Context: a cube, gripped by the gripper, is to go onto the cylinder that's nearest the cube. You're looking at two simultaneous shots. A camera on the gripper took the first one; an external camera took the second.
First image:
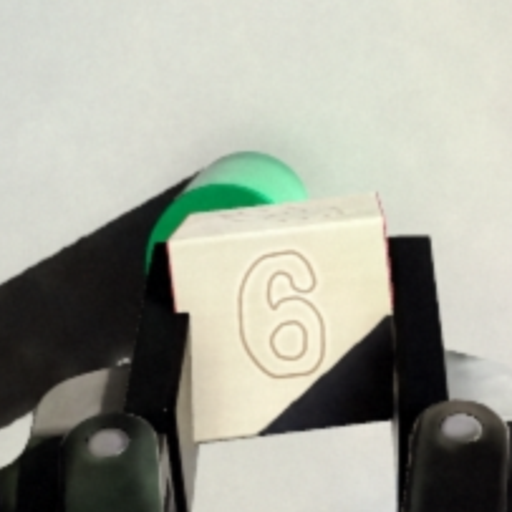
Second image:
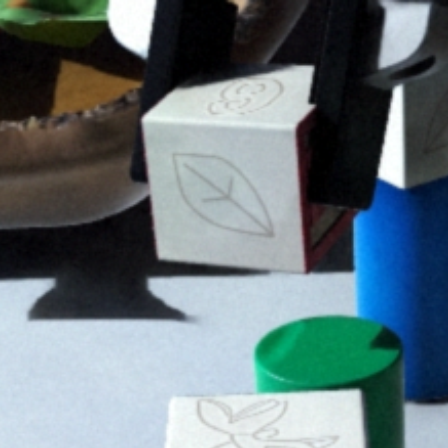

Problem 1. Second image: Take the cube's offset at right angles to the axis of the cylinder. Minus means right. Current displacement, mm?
12.0 mm
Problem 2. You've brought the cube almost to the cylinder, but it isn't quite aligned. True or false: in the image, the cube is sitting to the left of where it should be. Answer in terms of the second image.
True
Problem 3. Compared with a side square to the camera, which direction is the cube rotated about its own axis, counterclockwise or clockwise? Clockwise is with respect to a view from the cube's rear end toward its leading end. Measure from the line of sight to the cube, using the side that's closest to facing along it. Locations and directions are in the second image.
clockwise
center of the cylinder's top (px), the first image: (222, 264)
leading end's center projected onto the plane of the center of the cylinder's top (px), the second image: (265, 335)
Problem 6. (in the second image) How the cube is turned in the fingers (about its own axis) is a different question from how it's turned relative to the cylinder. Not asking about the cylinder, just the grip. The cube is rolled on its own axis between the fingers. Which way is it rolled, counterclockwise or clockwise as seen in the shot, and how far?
Counterclockwise, 5.2°
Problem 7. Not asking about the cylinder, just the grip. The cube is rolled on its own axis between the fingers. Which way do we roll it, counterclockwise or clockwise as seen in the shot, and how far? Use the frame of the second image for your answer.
Clockwise, 5.2°
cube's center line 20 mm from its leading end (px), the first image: (289, 317)
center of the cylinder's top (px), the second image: (328, 348)
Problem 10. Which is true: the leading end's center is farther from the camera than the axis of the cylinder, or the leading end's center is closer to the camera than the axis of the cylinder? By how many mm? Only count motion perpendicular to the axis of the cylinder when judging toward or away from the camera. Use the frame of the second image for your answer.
6.4 mm farther
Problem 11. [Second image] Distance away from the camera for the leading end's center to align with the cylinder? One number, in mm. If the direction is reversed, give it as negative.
-6.4
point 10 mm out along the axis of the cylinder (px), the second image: (326, 302)
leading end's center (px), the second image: (260, 235)
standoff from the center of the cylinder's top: 22.1 mm
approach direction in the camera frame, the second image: [0.14, 0.86, 0.48]
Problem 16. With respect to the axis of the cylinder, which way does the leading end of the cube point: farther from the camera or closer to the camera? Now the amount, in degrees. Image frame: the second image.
1.2° farther
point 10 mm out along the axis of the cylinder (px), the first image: (216, 276)
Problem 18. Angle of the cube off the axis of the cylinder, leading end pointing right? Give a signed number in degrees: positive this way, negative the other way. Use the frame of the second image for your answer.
1.5
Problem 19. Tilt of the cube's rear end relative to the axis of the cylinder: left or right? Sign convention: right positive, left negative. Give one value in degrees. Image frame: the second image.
-1.5
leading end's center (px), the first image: (293, 291)
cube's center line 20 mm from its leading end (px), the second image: (253, 141)
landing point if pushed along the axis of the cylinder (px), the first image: (298, 263)
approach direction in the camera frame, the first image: [-0.04, -0.14, 0.99]
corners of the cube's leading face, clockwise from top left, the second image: (217, 198), (363, 210), (308, 277), (157, 261)
